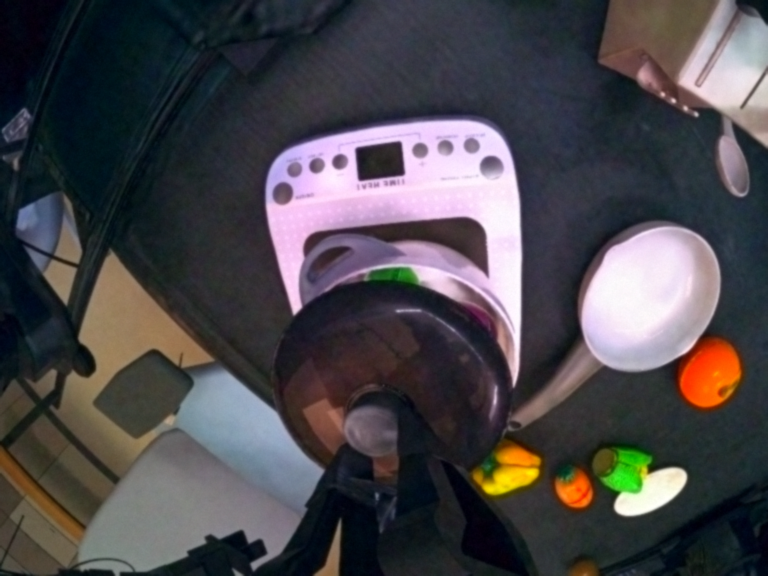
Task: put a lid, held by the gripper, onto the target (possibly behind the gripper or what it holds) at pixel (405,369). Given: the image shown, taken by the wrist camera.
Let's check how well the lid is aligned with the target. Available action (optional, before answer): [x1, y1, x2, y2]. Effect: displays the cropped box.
[180, 110, 610, 540]
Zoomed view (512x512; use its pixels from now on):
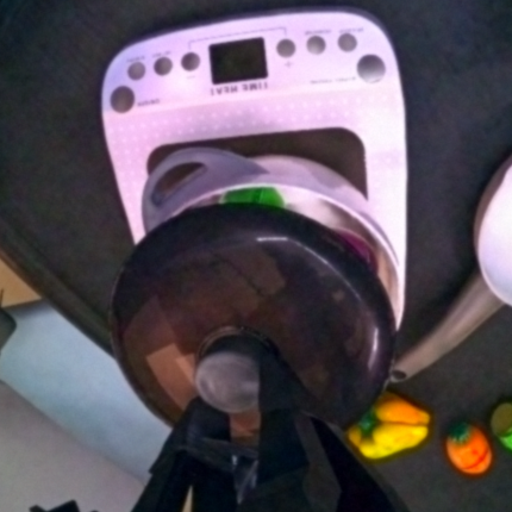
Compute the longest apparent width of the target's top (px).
265 px
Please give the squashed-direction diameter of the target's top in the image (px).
210 px
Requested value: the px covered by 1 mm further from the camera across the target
1.8
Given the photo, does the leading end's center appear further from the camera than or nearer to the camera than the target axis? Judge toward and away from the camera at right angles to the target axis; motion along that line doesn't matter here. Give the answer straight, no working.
further
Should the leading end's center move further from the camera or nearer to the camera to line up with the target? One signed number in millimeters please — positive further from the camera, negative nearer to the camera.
-1.4
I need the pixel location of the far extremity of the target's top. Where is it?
(249, 394)
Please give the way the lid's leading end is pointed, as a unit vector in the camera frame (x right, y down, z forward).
[0.19, -0.24, 0.95]
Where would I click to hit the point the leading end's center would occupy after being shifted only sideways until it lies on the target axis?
(261, 346)
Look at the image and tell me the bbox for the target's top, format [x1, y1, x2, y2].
[141, 182, 404, 396]
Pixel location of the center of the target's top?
(268, 309)
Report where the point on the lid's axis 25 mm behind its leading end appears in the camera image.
(233, 382)
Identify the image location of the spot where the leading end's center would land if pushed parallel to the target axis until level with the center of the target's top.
(255, 308)
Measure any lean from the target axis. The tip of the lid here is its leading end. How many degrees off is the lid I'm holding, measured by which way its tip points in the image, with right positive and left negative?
3°
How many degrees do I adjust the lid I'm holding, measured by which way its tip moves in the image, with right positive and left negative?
-3°
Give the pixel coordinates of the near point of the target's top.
(294, 185)
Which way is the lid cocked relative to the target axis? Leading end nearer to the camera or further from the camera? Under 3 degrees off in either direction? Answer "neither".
further
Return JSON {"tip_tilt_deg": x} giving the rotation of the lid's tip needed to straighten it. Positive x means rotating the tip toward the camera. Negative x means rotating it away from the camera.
{"tip_tilt_deg": 11}
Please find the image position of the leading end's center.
(246, 346)
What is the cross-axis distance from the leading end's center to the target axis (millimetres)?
5.8 mm
